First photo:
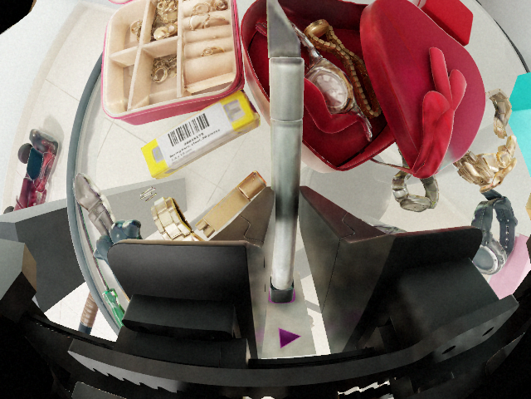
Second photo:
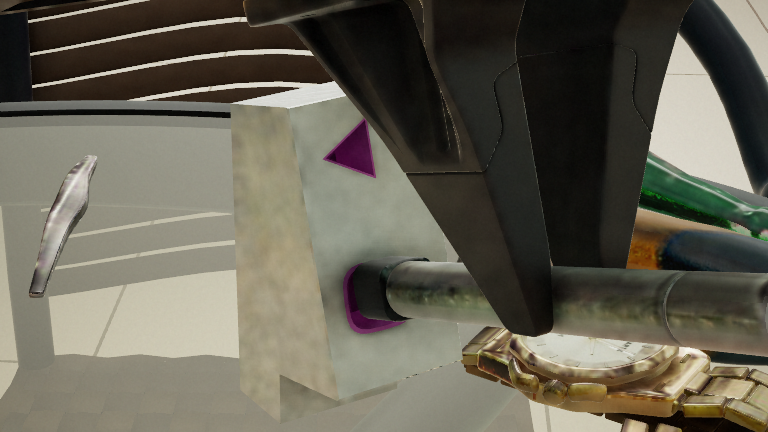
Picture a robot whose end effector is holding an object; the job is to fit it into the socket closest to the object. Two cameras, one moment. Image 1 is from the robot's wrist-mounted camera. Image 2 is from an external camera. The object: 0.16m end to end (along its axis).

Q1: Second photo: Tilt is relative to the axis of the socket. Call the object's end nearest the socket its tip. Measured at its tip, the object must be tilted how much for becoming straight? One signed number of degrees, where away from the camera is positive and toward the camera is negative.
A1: -2°
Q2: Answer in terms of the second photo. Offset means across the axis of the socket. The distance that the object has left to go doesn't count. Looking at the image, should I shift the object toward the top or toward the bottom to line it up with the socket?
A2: Shift it toward the bottom of the image.
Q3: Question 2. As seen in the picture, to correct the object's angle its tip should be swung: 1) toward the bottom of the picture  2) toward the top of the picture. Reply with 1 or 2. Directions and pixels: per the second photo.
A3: 2
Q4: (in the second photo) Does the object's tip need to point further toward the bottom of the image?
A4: No
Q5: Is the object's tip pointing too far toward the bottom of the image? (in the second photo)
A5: Yes
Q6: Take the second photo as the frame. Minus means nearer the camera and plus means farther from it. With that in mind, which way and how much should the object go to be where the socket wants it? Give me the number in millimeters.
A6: +1 mm
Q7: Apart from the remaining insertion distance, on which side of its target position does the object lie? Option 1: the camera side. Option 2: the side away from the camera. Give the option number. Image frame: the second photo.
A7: 1
